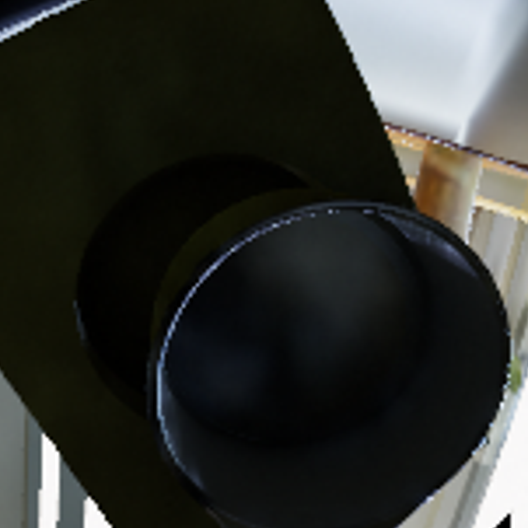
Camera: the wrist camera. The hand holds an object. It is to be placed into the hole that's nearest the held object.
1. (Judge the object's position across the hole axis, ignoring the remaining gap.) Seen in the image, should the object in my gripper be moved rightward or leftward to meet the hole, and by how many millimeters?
Leftward, 10.8 mm
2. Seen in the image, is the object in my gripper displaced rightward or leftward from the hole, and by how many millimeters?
Rightward, 10.8 mm
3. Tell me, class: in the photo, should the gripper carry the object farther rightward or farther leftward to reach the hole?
It should carry it farther leftward.
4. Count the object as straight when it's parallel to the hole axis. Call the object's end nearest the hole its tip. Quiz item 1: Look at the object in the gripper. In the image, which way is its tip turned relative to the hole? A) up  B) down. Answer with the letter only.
A
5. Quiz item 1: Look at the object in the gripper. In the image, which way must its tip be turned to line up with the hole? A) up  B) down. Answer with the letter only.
B
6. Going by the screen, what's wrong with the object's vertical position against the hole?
It's low
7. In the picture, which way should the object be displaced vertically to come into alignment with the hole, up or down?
Up
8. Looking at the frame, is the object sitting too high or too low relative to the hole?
Too low
